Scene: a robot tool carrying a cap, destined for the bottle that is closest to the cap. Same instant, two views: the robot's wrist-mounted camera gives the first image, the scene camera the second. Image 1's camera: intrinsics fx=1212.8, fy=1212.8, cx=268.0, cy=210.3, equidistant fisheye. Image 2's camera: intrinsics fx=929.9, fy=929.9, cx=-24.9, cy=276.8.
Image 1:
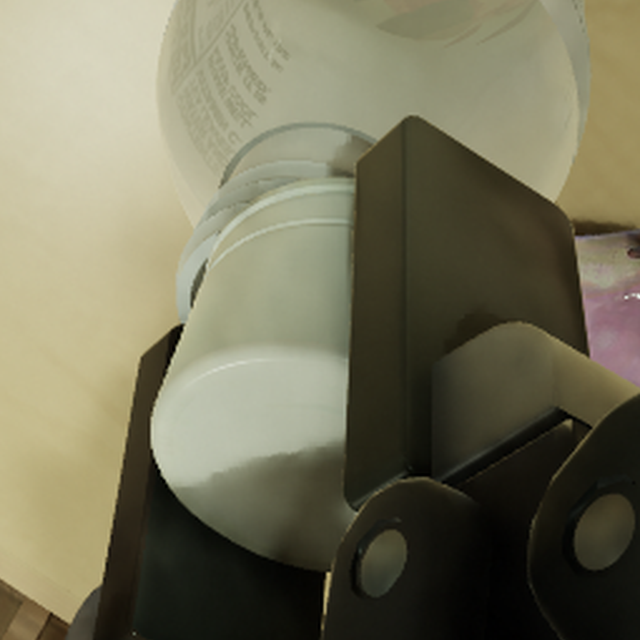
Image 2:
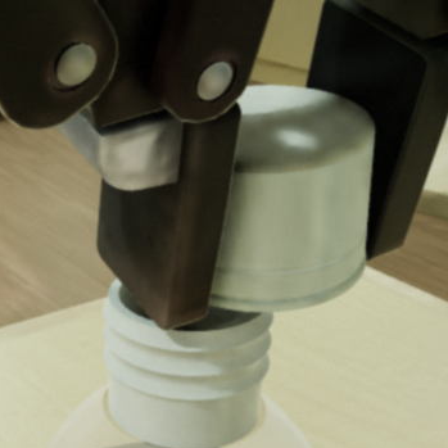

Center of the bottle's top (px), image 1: x=285, y=317
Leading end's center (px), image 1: x=360, y=303
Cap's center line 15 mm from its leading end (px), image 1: x=332, y=409
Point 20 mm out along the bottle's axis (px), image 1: x=240, y=436
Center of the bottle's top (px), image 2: x=187, y=293
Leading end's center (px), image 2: x=256, y=257
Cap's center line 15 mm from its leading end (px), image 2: x=259, y=171
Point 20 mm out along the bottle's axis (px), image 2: x=191, y=175
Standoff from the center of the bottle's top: 4.9 mm
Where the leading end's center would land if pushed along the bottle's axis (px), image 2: x=254, y=285
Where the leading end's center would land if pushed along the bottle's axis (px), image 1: x=368, y=276
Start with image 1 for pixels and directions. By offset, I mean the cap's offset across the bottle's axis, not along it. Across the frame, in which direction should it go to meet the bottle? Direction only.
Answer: left
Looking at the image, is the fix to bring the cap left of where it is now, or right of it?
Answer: The fix is to bring it left.
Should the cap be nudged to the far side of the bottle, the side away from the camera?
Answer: Yes
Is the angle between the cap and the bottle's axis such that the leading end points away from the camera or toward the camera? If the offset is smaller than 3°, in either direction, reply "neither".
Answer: Toward
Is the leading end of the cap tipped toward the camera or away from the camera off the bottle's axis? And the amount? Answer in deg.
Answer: Toward, 6.4°
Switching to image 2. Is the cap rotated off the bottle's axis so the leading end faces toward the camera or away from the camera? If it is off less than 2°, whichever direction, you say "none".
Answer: Away
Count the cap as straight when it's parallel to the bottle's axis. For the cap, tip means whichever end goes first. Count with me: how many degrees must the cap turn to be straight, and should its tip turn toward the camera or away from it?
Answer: 6.3 degrees, toward the camera.
